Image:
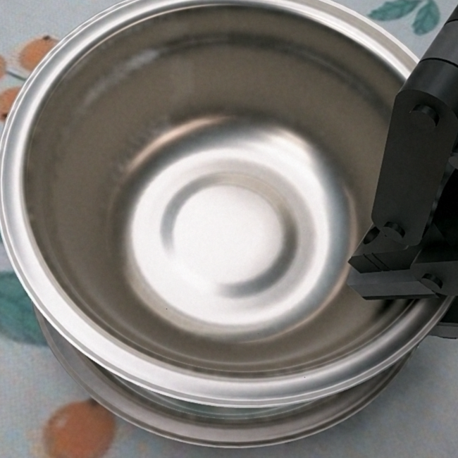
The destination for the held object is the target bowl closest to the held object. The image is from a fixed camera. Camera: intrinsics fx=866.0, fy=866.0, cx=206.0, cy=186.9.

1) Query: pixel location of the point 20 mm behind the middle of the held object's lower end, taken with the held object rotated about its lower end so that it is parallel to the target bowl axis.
(230, 199)
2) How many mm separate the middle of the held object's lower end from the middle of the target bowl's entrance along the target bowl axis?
8.0 mm
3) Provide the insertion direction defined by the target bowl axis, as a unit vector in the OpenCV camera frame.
[0.00, 0.56, 0.83]
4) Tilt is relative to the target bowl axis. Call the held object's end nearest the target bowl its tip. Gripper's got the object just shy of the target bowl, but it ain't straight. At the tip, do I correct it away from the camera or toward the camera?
Toward
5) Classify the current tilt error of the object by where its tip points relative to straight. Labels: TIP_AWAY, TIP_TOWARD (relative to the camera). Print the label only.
TIP_AWAY
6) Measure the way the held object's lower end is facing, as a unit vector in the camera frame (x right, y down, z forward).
[-0.05, 0.47, 0.88]
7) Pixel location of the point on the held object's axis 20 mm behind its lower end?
(233, 205)
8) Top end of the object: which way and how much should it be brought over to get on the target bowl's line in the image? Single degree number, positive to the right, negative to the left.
-3°
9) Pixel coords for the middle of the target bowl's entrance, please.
(231, 246)
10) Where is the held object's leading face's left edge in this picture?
(118, 225)
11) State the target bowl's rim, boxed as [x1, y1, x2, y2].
[51, 105, 412, 423]
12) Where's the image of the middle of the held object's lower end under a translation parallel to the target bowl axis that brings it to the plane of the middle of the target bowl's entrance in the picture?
(228, 246)
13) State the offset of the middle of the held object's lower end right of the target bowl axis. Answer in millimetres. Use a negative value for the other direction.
-0.9
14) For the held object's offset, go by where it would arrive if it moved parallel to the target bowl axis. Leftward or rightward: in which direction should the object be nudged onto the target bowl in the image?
Rightward
